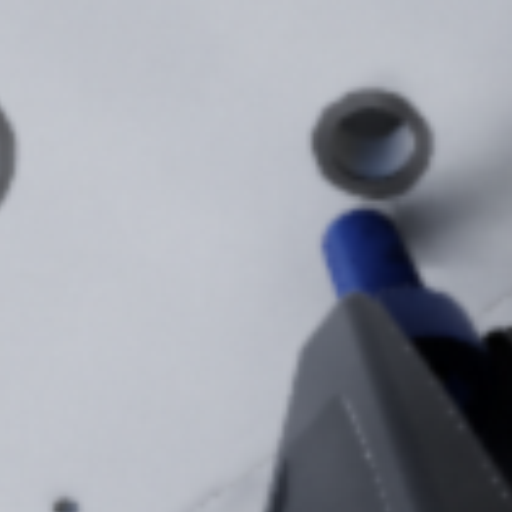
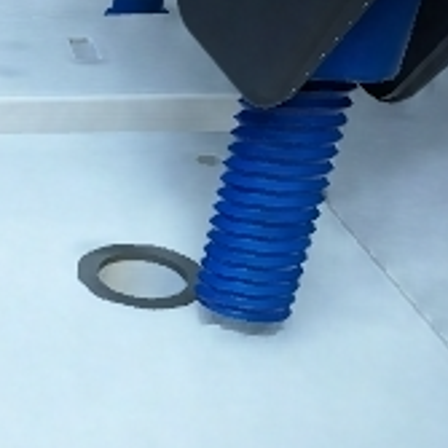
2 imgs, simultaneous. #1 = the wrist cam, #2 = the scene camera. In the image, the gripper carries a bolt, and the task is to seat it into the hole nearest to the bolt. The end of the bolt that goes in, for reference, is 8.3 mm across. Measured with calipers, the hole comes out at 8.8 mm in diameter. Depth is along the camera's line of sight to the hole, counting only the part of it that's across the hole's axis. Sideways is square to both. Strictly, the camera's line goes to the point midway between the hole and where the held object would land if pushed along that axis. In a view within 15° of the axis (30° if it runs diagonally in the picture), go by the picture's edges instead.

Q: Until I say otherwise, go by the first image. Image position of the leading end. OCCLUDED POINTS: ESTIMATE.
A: (359, 240)

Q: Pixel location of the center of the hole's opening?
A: (371, 145)

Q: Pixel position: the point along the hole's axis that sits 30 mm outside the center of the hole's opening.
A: (375, 322)

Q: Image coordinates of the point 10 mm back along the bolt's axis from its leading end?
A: (379, 289)

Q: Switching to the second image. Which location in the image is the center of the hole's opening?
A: (142, 274)

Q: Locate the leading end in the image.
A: (240, 303)

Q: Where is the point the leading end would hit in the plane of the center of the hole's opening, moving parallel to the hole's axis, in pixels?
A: (236, 319)

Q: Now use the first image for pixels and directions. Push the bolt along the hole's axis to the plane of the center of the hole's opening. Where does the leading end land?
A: (359, 231)

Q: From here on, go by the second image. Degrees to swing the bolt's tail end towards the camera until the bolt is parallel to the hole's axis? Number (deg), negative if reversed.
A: +12

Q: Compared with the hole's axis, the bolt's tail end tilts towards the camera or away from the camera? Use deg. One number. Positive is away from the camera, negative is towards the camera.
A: +12

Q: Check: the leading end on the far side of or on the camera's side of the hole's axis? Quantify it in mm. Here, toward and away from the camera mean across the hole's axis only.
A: 5.2 mm to the camera's side

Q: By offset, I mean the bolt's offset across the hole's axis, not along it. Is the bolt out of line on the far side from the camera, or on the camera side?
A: On the camera side, 5.2 mm.

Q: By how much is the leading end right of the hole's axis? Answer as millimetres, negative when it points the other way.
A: +9.1

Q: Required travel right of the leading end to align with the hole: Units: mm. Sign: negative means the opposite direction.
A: -9.1

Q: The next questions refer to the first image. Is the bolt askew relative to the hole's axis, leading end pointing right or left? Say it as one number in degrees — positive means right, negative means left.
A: -12

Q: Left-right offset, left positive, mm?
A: 1.4 mm

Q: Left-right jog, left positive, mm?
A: -1.4 mm
